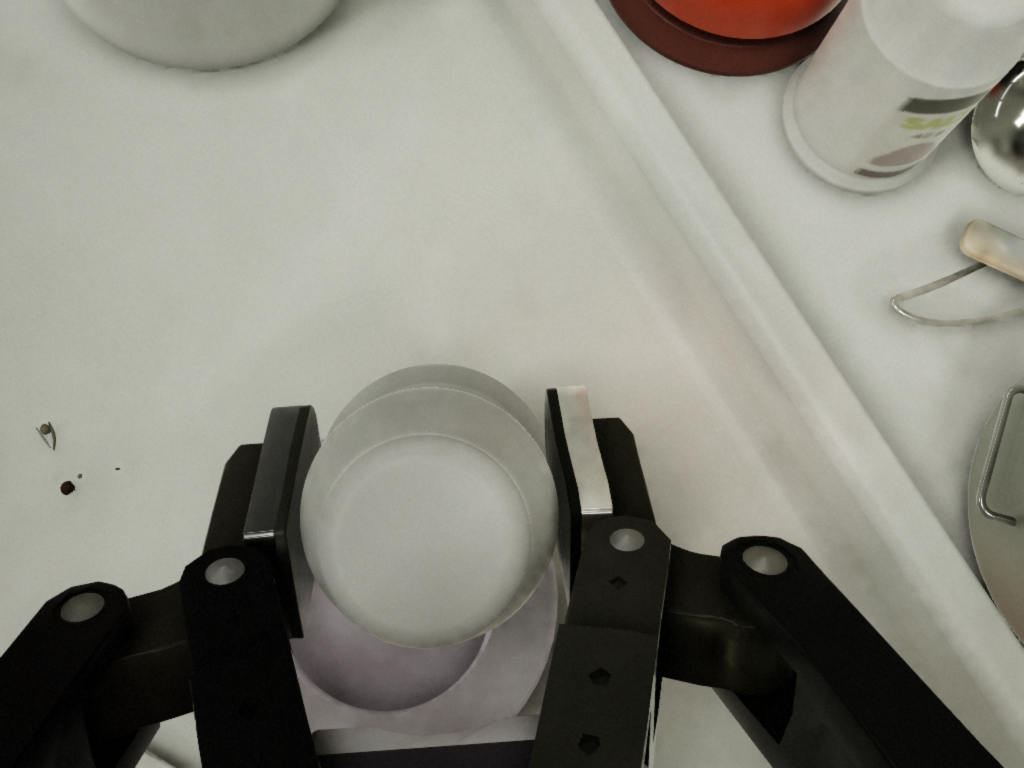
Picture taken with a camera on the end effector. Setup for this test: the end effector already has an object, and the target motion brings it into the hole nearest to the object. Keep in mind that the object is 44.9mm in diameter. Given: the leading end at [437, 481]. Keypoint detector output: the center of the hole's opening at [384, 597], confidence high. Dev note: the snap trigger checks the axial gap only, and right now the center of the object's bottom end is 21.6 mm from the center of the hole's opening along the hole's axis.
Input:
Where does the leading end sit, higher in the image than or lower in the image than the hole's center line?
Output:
higher
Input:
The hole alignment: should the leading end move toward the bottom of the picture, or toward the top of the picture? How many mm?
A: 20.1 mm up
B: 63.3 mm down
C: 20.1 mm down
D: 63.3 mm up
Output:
C
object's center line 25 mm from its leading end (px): [433, 499]
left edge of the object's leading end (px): [318, 479]
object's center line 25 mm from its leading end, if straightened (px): [439, 456]
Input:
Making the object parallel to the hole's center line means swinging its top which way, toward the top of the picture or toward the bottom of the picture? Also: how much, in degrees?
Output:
16 degrees up
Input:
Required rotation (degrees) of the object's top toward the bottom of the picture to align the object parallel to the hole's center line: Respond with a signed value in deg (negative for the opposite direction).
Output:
-16
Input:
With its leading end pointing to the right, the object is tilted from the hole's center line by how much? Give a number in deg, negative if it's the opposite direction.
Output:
+2
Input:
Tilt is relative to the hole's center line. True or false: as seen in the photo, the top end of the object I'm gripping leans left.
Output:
True
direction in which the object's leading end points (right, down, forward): [-0.04, -0.03, 1.00]
